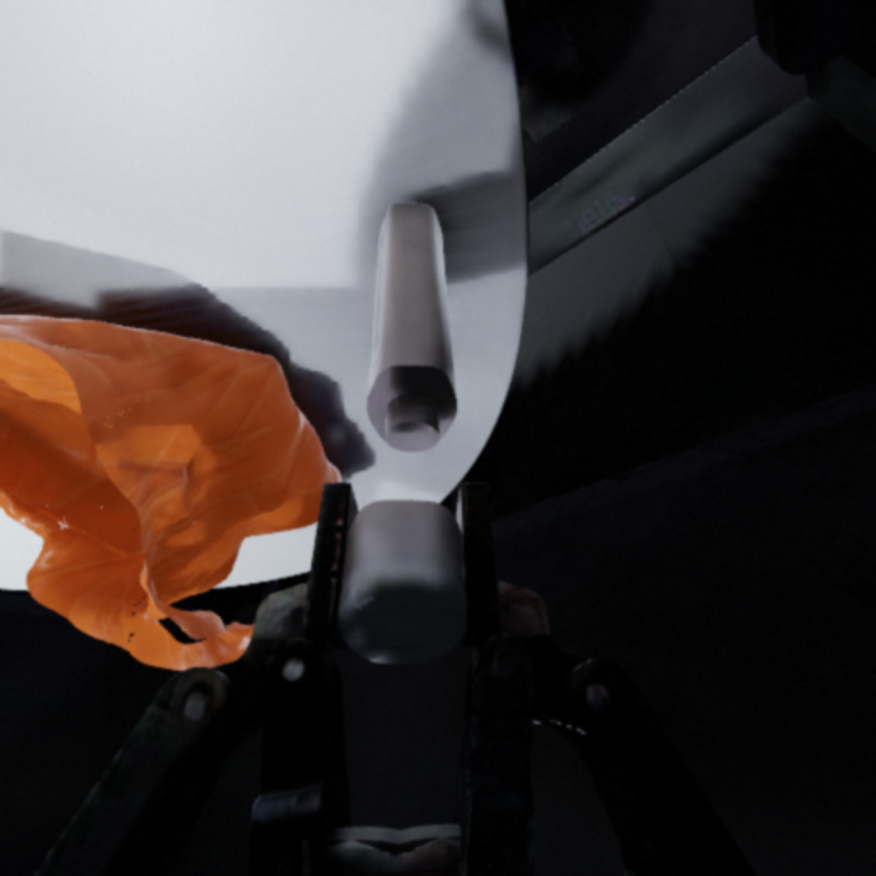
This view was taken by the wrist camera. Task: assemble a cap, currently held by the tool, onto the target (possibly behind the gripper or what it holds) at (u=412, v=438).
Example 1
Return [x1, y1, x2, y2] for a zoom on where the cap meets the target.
[190, 310, 630, 750]
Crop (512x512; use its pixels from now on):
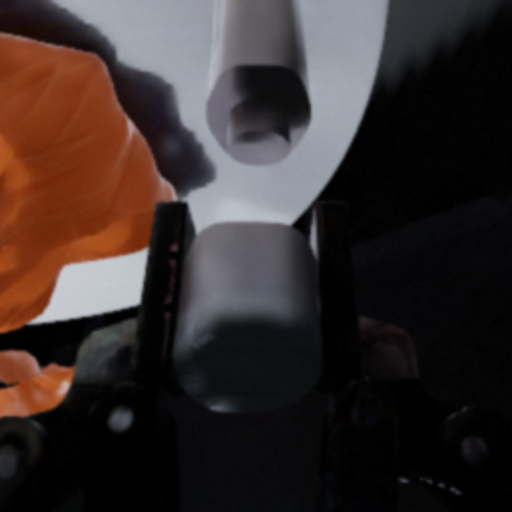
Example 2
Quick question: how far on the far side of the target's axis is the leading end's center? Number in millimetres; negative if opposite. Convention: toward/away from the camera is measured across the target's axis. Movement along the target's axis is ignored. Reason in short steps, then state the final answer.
Leading end at [250, 281], target at [258, 149]
Gap along the axis ≈ 42.3 mm
Pushed straight on, it lands at [252, 131]
Its miss has a component of 18.1 px to the near side
Scale that way ≈ 2.07 px/mm
Offset = 18.1 / 2.07 = 8.7 mm
=> -8.7
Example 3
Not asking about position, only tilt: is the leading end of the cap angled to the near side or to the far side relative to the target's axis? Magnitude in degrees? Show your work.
Leading end at [250, 281]
20 mm back along its center line: [248, 369]
If it were straight, that would be at [249, 374]
The difference has a component of 3.8 px to the near side
At about 1.09 px/mm, that's 3.8 / 1.09 = 3.5 mm
Its back end leans asin(3.5 / 20) = 10° that way, so its leading end points to the far side
=> 10 degrees to the far side
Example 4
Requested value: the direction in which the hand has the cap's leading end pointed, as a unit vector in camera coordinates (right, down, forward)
[-0.02, -0.71, 0.70]
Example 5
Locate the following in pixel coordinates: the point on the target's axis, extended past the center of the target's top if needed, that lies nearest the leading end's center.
[258, 294]
